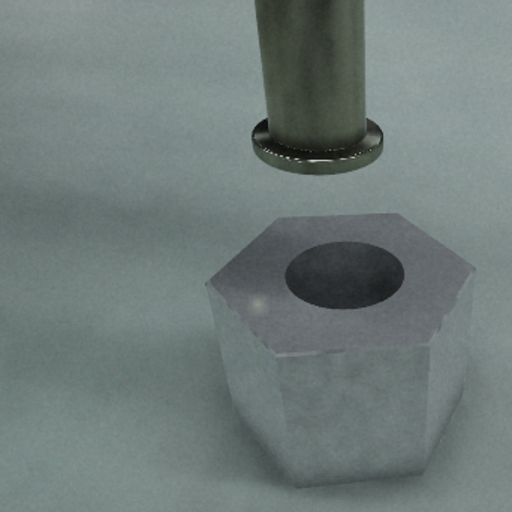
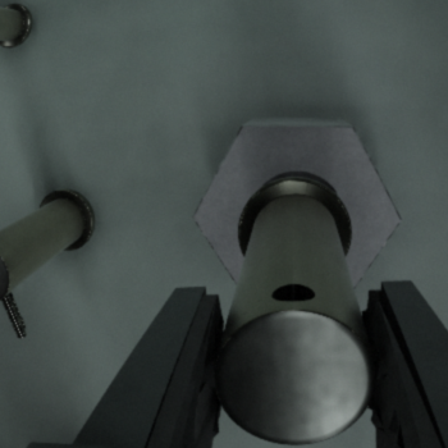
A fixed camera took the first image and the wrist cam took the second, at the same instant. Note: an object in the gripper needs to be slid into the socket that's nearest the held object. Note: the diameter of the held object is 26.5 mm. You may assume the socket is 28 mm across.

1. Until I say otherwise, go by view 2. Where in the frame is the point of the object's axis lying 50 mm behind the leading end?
[294, 327]
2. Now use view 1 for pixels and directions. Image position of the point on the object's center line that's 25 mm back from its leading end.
[311, 16]
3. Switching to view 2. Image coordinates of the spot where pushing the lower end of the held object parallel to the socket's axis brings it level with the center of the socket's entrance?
[295, 203]
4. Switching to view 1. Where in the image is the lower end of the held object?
[319, 147]
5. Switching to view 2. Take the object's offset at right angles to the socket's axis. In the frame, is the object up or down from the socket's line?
It's up from the line in the frame.
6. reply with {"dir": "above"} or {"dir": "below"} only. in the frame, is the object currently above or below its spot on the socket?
{"dir": "above"}
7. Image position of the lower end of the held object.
[294, 231]
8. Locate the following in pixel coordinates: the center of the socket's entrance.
[296, 217]
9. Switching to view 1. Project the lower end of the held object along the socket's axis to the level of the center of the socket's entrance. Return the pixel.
[328, 269]
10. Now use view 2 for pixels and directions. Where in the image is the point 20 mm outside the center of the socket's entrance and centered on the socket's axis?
[296, 235]
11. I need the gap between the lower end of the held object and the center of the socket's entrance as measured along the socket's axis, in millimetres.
31 mm
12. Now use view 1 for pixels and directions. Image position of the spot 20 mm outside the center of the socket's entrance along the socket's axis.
[341, 197]
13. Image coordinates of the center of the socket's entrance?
[345, 273]
